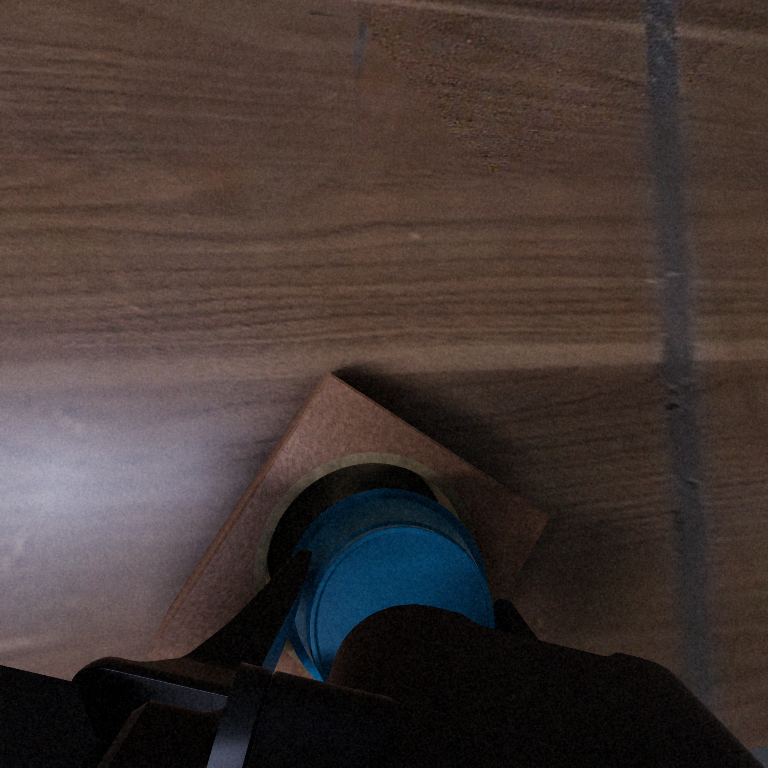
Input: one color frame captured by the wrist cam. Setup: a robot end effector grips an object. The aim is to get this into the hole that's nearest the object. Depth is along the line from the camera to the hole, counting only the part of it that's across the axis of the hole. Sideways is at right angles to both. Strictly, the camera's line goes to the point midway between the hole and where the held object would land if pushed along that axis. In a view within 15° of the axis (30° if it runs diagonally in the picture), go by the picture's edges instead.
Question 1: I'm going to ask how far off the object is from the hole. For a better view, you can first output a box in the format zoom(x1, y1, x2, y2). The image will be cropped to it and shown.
zoom(150, 310, 580, 740)
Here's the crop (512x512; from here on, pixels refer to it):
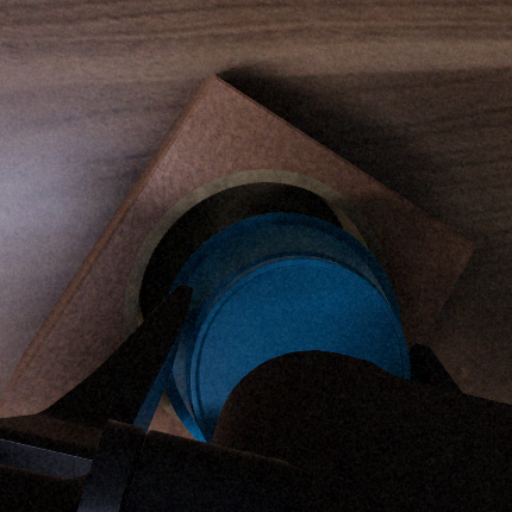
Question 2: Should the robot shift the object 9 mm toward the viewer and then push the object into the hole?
No. Swing the object's rear end 11 degrees away from the viewer, pivoting on its leading end. Then make that move, and guide it straight in.
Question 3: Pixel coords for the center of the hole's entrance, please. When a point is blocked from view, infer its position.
(262, 304)
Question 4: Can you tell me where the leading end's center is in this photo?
(282, 336)
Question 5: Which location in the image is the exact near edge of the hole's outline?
(204, 198)
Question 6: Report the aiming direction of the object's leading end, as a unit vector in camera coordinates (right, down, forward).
[-0.11, 0.18, 0.98]
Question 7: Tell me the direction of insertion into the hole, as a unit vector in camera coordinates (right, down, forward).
[-0.21, 0.01, 0.98]
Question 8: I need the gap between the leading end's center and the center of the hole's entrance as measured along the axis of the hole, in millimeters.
8
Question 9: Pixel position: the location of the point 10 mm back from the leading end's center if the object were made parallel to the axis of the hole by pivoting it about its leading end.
(289, 349)
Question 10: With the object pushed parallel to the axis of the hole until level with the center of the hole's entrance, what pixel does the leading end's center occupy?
(277, 327)
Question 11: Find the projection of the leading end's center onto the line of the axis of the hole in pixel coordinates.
(267, 313)
